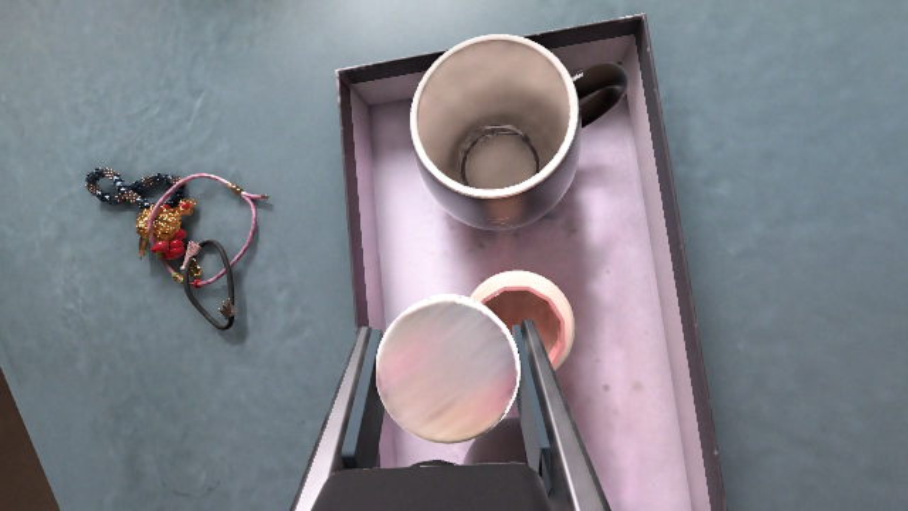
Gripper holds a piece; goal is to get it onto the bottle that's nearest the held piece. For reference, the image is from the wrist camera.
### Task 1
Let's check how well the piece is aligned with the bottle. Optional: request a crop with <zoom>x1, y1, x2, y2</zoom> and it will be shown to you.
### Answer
<zoom>330, 190, 630, 490</zoom>
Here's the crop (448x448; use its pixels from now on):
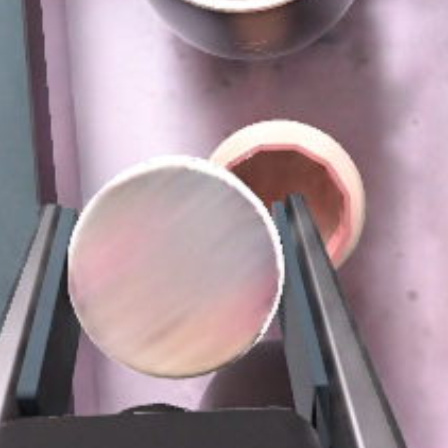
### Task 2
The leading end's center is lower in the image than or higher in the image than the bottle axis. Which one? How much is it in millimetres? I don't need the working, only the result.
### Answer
lower, 6 mm
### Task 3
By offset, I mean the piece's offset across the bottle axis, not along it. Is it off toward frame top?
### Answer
No
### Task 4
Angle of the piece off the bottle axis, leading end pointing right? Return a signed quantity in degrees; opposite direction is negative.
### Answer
-9.0
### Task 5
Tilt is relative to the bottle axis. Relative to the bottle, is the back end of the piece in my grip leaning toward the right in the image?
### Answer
Yes
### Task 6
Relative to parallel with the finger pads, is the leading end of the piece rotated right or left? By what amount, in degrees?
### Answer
left, 0.1°
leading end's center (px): (176, 249)
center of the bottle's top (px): (279, 213)
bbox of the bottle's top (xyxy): [210, 143, 351, 285]
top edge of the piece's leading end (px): (176, 155)
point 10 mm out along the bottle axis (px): (279, 219)
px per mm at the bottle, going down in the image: 4.1
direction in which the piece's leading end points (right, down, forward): [0.00, 0.05, 1.00]
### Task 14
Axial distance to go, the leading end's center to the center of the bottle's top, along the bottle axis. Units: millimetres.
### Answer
Unclear from nearly end-on: probably 17 to 33 mm. A side view would settle it.
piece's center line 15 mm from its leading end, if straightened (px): (163, 263)
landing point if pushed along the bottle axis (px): (190, 235)
